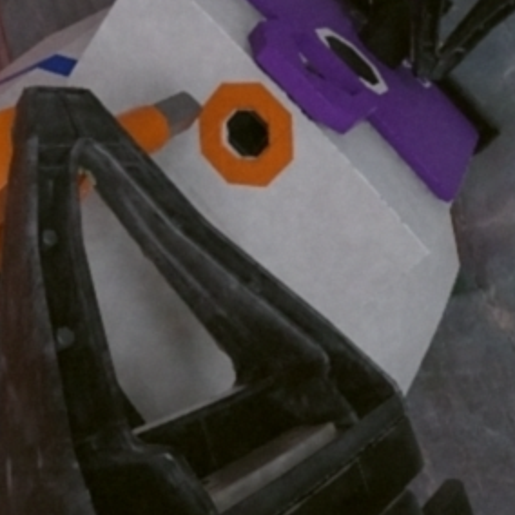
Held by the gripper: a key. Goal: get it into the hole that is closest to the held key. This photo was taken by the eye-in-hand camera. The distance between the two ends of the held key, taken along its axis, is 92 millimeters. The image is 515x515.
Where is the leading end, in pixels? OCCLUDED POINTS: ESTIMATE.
(191, 107)
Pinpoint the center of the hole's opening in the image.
(244, 134)
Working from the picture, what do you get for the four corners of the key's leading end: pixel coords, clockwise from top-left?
(189, 90), (206, 106), (194, 123), (177, 107)
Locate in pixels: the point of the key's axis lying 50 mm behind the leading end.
(79, 161)
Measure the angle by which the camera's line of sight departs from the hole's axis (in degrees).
29°
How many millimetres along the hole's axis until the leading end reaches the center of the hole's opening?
15.6 mm
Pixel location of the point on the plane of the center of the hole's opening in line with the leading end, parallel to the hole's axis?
(217, 98)
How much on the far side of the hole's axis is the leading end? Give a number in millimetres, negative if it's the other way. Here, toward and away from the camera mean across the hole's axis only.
4.3
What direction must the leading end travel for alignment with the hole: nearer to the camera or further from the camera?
nearer
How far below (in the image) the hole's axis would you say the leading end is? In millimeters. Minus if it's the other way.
-13.1
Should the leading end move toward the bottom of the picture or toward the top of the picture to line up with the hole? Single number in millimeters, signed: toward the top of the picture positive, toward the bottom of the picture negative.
-13.1
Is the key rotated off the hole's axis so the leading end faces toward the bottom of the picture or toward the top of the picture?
up
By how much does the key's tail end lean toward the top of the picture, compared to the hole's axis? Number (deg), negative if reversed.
-5
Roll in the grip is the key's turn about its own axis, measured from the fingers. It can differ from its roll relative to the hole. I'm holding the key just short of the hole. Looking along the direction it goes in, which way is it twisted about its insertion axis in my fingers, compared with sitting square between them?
Counterclockwise
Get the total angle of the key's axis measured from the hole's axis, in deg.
5°
